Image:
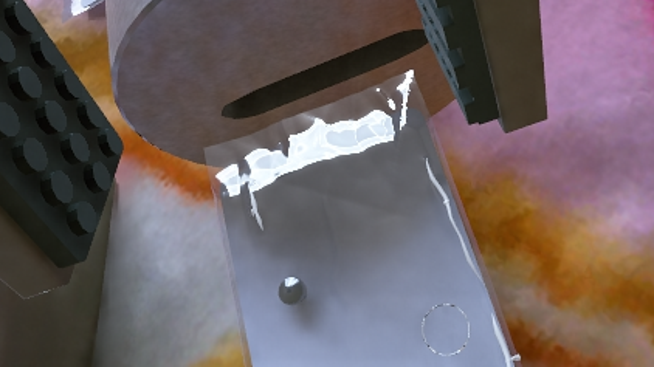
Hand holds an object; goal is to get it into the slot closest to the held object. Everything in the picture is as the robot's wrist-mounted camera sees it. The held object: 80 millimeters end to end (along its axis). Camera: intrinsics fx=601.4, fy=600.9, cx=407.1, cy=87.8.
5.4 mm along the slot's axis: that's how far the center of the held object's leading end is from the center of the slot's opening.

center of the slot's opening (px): [326, 75]
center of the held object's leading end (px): [307, 109]
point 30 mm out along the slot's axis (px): [374, 234]
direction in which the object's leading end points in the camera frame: [-0.30, -0.86, 0.42]
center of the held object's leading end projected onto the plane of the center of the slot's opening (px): [300, 83]
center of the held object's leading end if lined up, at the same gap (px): [334, 100]
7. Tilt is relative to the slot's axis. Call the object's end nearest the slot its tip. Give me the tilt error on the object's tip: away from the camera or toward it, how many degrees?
Toward the camera, 6°
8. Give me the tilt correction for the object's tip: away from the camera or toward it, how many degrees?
Away from the camera, 6°
